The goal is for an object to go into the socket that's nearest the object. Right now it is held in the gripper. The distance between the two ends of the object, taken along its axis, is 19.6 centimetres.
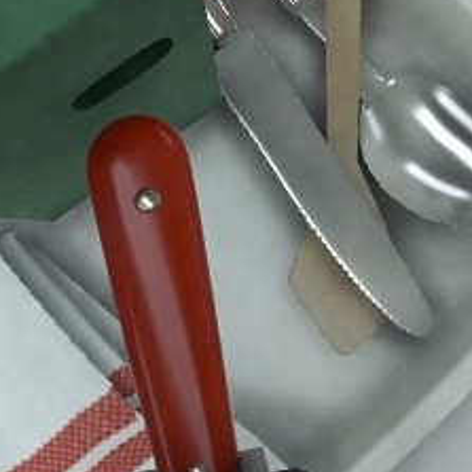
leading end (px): (129, 117)
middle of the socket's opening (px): (123, 75)
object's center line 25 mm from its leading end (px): (154, 248)
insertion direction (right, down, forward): [-0.56, -0.81, 0.16]
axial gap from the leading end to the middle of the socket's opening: 6.9 mm
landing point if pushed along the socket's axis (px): (109, 88)
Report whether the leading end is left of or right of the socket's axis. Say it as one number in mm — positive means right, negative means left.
-3.7
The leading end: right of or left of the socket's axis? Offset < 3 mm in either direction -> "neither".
left
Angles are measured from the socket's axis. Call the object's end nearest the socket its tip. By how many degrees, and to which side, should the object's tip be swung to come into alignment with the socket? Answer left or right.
23 degrees, left
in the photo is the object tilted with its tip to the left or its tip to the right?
right
